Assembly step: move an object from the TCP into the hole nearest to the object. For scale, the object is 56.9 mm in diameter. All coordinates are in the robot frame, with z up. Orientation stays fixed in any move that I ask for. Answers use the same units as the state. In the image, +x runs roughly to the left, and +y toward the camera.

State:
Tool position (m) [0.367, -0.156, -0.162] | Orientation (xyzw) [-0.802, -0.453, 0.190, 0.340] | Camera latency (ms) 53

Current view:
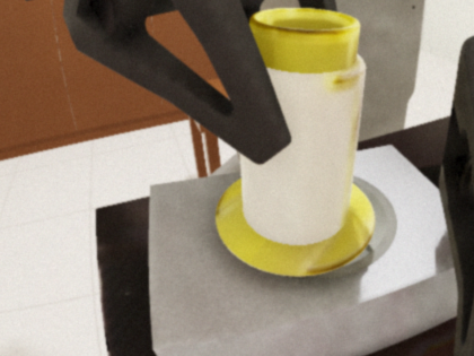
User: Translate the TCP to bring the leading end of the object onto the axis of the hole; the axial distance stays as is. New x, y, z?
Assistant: [0.361, -0.168, -0.162]
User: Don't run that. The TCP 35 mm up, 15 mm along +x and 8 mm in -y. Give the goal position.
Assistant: [0.382, -0.164, -0.127]
